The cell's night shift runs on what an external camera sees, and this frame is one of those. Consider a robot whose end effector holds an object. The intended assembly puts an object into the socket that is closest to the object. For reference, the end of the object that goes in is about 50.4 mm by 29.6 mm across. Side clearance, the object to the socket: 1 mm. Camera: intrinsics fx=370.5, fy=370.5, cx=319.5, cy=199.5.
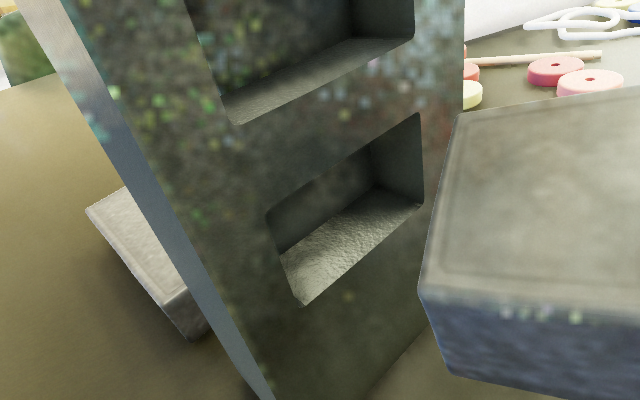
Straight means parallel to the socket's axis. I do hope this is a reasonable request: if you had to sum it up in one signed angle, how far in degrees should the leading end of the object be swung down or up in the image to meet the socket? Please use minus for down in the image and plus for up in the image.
+23.0°
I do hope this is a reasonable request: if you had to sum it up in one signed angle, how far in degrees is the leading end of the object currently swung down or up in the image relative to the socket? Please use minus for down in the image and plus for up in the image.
-23.0°
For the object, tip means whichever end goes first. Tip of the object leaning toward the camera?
Yes
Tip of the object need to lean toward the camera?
No
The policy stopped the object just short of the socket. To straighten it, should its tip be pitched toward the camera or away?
Its tip should be pitched away from the camera.
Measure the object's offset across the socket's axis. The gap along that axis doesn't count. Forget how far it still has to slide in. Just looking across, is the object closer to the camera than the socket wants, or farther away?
farther away
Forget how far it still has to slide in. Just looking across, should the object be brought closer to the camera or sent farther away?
closer
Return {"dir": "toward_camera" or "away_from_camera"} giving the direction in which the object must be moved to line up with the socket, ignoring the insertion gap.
{"dir": "toward_camera"}
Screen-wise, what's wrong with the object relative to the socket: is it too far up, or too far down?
It's too far up on the screen.
